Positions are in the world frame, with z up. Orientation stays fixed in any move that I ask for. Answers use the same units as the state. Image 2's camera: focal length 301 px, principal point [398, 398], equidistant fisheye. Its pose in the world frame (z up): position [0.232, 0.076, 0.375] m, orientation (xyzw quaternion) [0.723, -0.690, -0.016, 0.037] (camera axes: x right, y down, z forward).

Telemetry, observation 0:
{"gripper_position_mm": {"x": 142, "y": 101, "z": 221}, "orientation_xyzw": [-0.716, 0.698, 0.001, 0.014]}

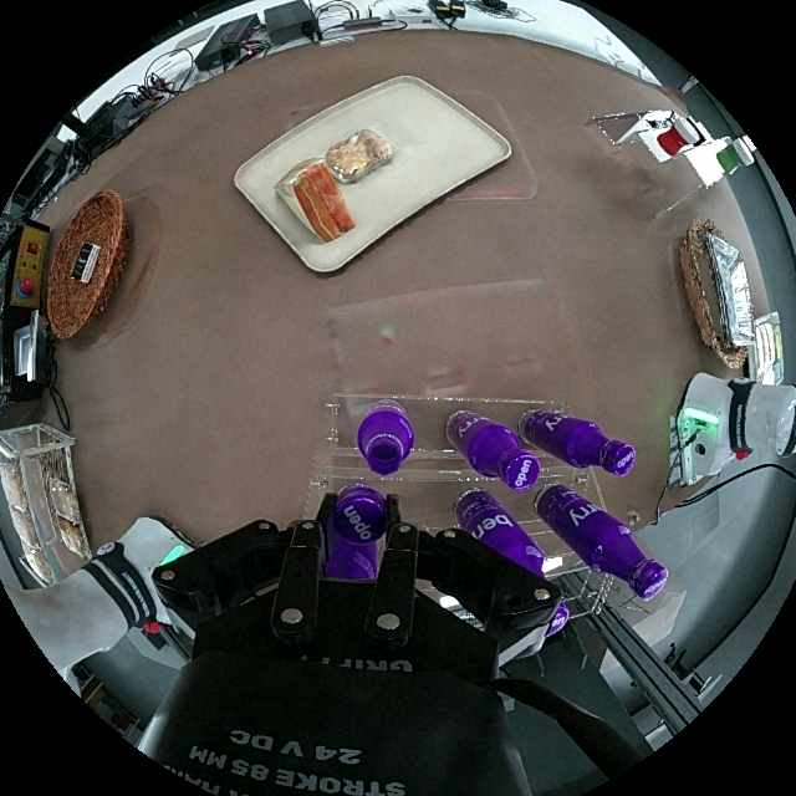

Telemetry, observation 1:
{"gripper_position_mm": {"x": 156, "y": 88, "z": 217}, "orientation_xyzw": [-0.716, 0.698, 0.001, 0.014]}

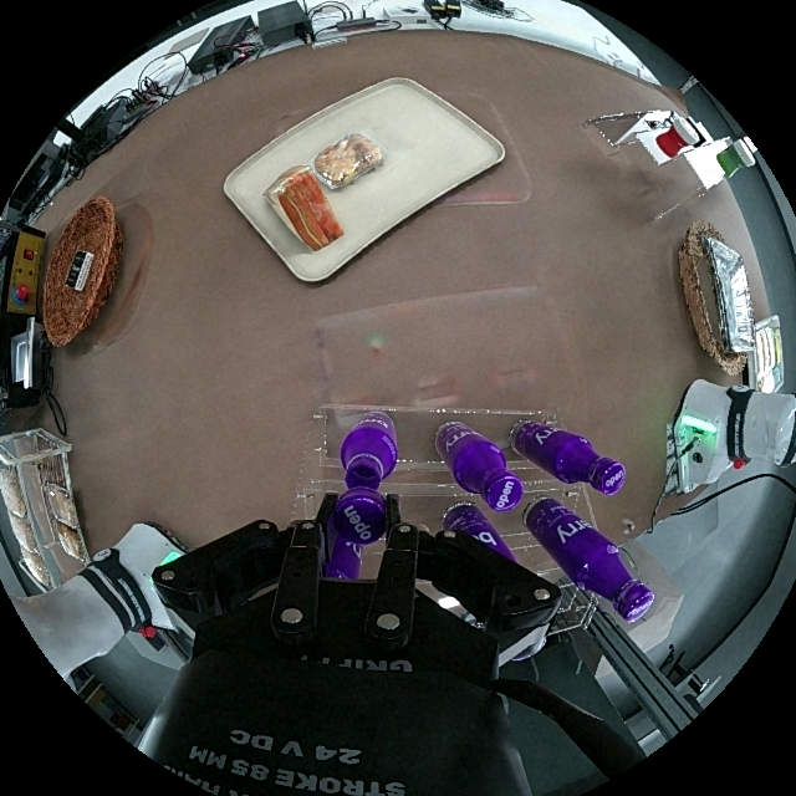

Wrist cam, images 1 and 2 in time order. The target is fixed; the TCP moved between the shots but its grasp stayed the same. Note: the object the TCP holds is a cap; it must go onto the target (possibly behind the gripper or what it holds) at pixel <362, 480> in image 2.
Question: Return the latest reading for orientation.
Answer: [-0.716, 0.698, 0.001, 0.014]

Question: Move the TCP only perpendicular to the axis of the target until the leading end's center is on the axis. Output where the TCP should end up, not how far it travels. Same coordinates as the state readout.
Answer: {"x": 163, "y": 91, "z": 217}

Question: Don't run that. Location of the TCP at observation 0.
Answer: {"x": 142, "y": 101, "z": 221}
